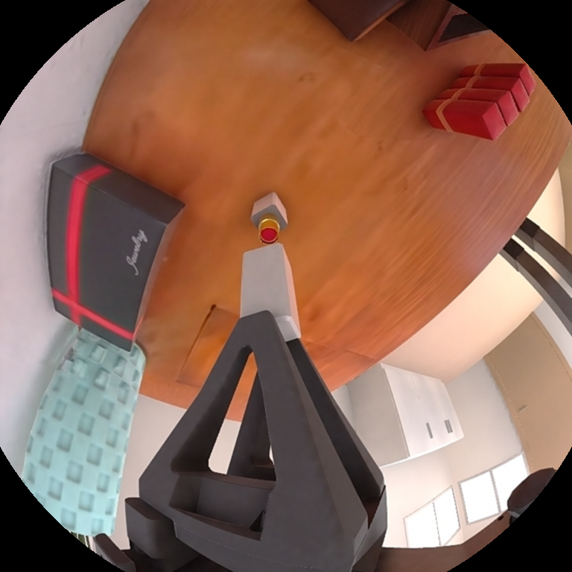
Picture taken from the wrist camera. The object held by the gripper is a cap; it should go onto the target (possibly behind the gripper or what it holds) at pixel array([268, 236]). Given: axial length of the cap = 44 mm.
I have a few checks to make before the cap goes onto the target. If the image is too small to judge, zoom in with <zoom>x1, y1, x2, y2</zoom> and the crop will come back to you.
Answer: <zoom>220, 200, 350, 330</zoom>
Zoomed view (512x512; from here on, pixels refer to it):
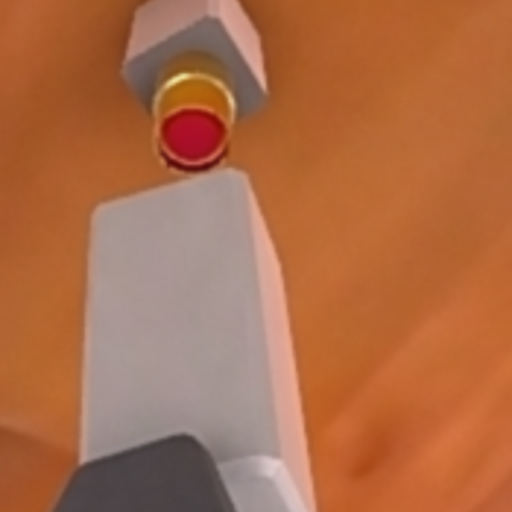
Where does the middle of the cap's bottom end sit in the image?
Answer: [188, 242]
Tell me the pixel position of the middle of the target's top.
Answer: [193, 141]
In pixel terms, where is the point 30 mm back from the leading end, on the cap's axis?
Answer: [199, 425]
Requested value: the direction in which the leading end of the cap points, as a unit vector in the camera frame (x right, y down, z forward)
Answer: [-0.09, -0.77, 0.64]
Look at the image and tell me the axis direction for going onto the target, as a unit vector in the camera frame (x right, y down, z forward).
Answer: [-0.05, -0.63, 0.77]
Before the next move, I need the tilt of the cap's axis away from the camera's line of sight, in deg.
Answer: 43.9°
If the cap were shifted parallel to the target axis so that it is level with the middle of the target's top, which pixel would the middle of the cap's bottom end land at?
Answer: [192, 141]
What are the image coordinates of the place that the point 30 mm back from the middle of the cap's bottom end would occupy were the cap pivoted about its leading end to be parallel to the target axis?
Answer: [185, 393]
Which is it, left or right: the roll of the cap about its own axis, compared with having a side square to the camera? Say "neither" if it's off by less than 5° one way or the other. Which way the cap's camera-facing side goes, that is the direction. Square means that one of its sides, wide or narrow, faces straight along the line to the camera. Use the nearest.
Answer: left
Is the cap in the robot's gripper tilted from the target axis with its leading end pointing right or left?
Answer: left
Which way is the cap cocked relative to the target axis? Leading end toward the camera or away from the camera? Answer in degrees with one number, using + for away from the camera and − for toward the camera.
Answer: -10.7
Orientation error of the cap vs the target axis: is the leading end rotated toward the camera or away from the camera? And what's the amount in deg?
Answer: toward, 10.7°
